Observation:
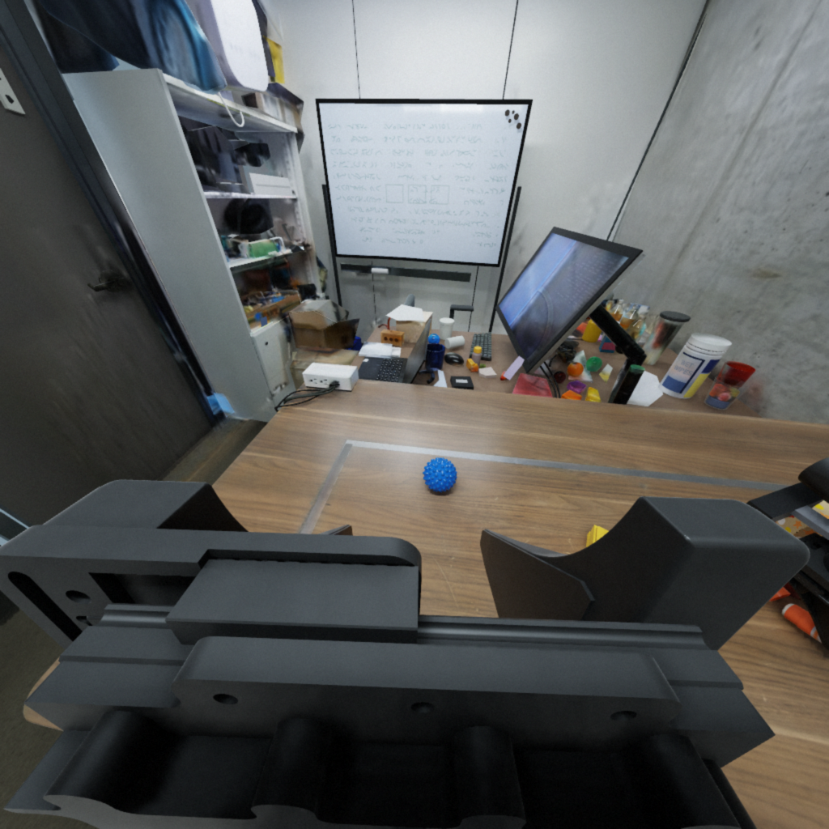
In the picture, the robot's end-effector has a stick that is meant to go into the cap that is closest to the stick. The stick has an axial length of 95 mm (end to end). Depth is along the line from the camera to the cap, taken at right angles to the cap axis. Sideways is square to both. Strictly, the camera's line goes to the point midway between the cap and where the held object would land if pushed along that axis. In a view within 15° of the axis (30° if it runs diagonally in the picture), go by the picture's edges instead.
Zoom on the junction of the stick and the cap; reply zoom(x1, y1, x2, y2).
zoom(729, 570, 829, 670)
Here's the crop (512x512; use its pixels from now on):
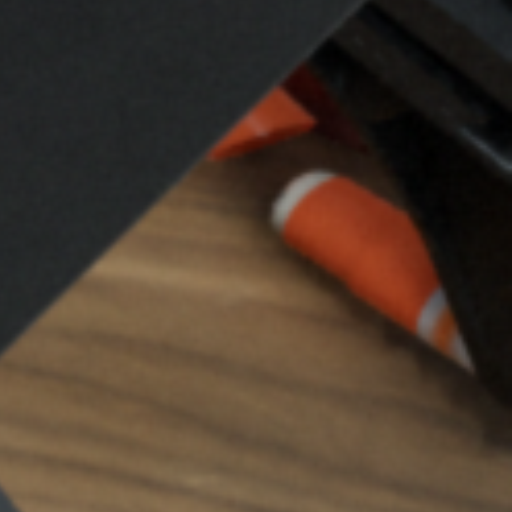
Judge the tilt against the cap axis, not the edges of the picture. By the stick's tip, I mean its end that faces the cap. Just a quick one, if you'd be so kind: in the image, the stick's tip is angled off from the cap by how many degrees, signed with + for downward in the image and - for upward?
+19°
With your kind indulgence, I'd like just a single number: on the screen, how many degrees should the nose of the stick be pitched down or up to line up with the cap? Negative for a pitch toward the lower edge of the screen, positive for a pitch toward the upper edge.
+19°
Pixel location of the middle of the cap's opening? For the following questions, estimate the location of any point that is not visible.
(261, 141)
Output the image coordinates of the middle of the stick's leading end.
(298, 199)
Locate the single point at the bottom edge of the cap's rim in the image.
(211, 158)
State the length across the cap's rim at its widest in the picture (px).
105 px
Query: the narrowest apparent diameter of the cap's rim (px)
12 px
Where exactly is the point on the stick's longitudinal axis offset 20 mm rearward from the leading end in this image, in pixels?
(412, 271)
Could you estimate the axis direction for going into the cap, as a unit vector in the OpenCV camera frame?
[-0.15, -0.61, 0.77]
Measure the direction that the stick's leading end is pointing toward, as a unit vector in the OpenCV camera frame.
[-0.20, -0.26, 0.94]
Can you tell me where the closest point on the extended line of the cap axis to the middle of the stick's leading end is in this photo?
(314, 193)
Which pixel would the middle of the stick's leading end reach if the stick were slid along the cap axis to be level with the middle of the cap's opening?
(245, 147)
